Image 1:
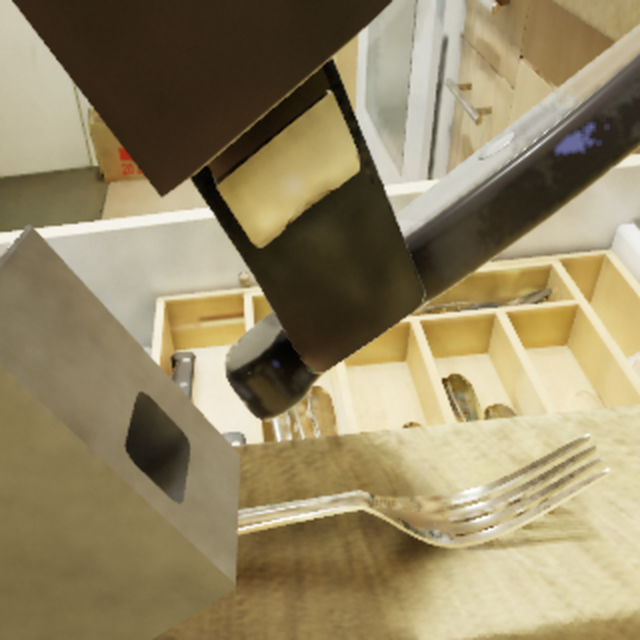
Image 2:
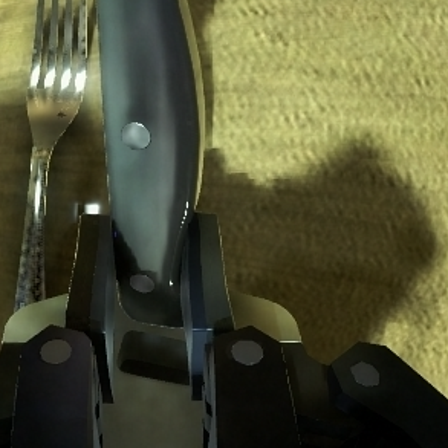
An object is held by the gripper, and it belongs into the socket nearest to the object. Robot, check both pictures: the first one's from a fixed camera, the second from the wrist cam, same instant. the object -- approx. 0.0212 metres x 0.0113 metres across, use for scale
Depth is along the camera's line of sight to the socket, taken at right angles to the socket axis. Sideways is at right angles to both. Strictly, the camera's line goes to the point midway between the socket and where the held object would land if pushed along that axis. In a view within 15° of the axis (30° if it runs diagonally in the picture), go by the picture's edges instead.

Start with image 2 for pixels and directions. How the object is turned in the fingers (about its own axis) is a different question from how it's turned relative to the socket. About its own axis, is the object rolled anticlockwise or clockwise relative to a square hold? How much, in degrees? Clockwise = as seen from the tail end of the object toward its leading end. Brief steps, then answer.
Across its leading end, its midline runs from (136, 311) to (188, 318)
Square in the fingers, that would run from (135, 315) to (188, 314)
So it's rolled about 14° clockwise
Final answer: Clockwise, 14°

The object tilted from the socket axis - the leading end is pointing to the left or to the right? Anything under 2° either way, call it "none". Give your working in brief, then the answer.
Leading end at (162, 315)
50 mm back along its center line: (158, 148)
If it were straight, that would be at (191, 161)
The difference has a component of 35.3 px to the left
At about 4.95 px/mm, that's 35.3 / 4.95 = 7.1 mm
Its tail end leans asin(7.1 / 50) = 8° that way, so its leading end points to the right
Final answer: Right

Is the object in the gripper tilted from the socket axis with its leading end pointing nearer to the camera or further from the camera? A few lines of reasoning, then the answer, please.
If it were straight, the object would be seen about 38° from end-on
It's seen about 43° from end-on
Its tail end leans 43 - 38 = 5° further from the camera, so its leading end points nearer to the camera
Final answer: Nearer
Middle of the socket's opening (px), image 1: (160, 445)
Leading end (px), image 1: (237, 392)
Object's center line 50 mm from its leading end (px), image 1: (486, 205)
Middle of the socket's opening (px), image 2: (162, 357)
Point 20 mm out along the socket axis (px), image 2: (170, 317)
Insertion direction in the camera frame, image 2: [-0.14, 0.64, 0.75]
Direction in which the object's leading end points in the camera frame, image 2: [-0.01, 0.71, 0.70]
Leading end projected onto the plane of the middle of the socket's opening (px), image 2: (155, 350)
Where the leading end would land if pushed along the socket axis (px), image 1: (168, 446)

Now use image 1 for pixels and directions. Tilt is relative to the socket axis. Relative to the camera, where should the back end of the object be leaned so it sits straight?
Toward the camera

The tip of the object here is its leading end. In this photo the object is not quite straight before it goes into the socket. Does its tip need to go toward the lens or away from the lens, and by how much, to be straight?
Away from the lens, 9°
